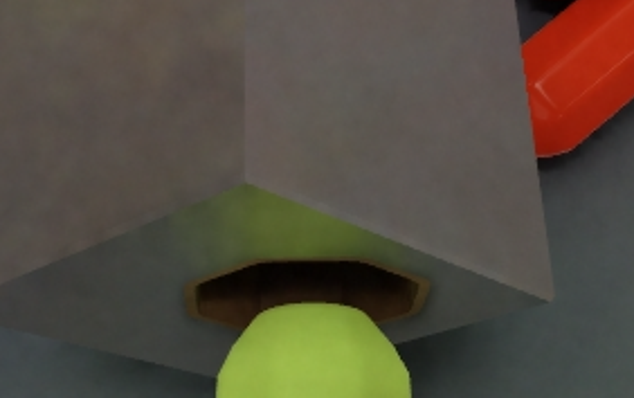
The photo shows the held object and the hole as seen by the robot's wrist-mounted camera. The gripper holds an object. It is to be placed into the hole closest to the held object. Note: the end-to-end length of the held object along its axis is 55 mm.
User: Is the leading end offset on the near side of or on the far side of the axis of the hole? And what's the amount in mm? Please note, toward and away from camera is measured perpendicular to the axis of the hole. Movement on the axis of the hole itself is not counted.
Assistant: far side, 2 mm
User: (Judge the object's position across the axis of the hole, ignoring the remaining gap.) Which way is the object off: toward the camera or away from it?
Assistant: Away from the camera, 2 mm.
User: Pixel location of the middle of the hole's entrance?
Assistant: [306, 299]
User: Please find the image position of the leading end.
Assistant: [311, 318]
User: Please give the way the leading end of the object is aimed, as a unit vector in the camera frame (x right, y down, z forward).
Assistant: [-0.01, -0.86, 0.51]
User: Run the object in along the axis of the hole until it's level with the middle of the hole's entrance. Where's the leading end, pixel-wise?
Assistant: [311, 305]
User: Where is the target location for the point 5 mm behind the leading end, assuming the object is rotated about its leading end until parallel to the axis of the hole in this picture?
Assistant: [313, 370]
